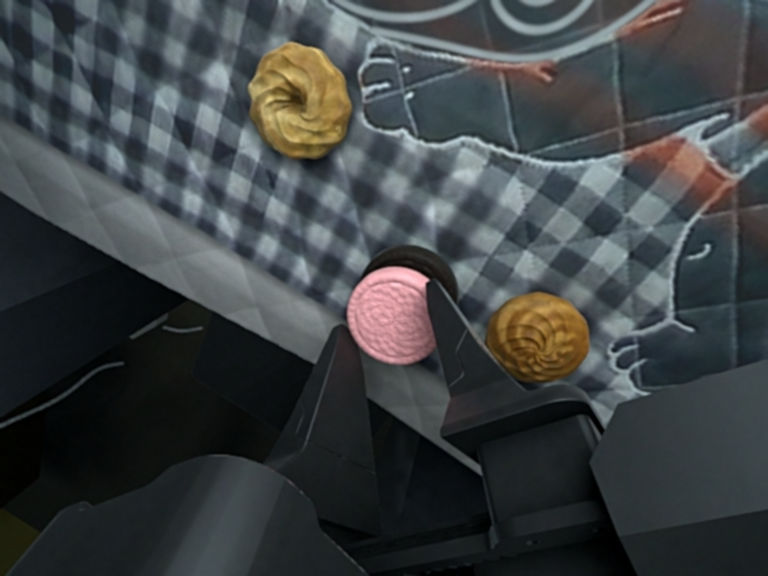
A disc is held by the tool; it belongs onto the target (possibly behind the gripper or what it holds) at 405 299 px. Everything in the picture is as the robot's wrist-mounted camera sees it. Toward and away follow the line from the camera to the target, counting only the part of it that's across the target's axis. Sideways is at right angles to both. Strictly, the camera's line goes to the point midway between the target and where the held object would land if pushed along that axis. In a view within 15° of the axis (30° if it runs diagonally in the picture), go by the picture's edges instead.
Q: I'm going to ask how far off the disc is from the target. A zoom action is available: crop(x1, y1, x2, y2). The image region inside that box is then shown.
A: crop(330, 230, 520, 420)
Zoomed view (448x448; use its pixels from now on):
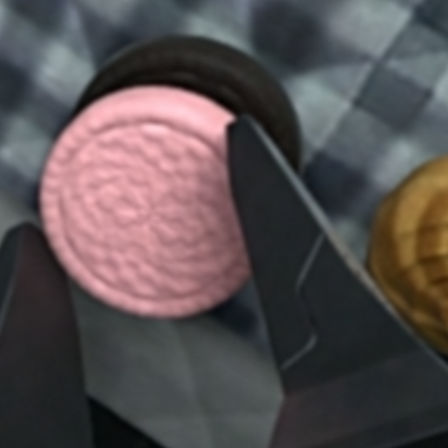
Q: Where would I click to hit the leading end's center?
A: x=162, y=193
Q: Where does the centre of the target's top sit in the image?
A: x=177, y=164
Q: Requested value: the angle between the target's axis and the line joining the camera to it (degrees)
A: 28 deg
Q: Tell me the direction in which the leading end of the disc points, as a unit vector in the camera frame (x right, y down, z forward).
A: [0.24, -0.32, 0.92]
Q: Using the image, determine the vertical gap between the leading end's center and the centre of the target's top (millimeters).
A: 2 mm
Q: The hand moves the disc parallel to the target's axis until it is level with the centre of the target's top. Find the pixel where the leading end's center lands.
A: x=164, y=188
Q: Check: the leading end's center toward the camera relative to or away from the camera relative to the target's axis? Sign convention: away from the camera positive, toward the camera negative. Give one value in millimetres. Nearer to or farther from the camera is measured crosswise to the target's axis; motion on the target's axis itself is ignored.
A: 5
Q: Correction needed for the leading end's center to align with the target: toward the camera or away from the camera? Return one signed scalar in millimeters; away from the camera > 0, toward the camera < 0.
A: -5
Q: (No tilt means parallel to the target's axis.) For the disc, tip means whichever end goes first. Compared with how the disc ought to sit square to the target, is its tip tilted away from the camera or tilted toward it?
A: Away from the camera
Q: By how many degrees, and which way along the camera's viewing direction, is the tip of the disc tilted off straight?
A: 5° away from the camera
